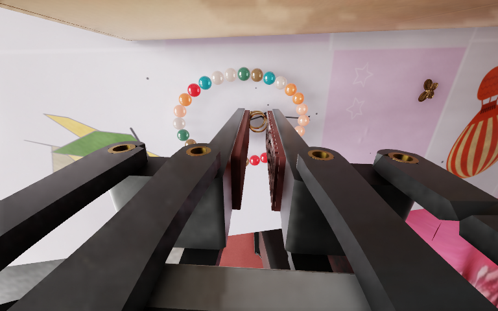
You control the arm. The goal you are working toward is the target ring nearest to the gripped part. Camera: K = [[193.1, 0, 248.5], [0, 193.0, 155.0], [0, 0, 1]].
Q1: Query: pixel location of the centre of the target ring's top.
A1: x=256, y=119

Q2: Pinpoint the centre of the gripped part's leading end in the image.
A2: x=258, y=122

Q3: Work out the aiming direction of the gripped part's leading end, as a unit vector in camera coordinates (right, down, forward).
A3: [0.04, -0.23, 0.97]

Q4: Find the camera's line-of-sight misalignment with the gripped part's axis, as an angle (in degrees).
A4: 3 degrees

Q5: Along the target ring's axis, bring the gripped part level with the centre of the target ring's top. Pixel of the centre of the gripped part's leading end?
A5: x=256, y=119

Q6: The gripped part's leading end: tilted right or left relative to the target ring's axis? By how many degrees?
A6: Can't tell exactly from this view: somewhere between 5 degrees right and 46 degrees right. A closer look or another angle would help.

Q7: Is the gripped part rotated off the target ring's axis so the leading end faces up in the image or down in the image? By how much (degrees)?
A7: Hard to tell from this view: probably between 5 degrees up and 37 degrees down. I'd look again from closer, or from another side.
